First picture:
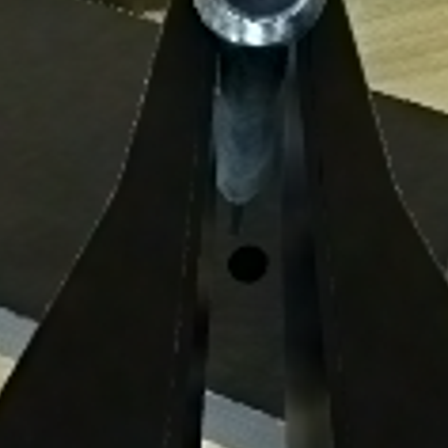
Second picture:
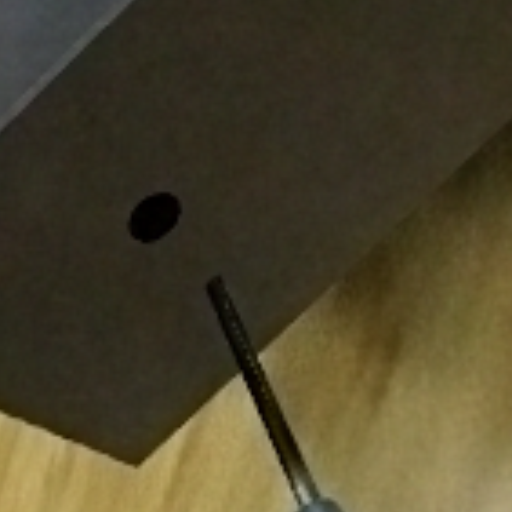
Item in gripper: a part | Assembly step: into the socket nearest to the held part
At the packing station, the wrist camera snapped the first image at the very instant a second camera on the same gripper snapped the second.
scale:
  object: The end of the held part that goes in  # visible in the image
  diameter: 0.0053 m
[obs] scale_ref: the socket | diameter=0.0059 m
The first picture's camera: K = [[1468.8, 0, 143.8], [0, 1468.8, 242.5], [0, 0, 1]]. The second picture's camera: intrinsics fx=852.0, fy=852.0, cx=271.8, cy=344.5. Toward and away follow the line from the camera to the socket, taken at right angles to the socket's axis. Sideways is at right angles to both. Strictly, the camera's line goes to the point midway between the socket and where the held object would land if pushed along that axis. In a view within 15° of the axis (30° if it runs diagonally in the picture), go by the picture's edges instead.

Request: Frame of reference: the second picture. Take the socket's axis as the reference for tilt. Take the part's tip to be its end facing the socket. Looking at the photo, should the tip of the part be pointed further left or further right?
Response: It should be pointed further left.
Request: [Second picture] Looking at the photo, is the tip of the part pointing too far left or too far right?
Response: It's pointing too far right.
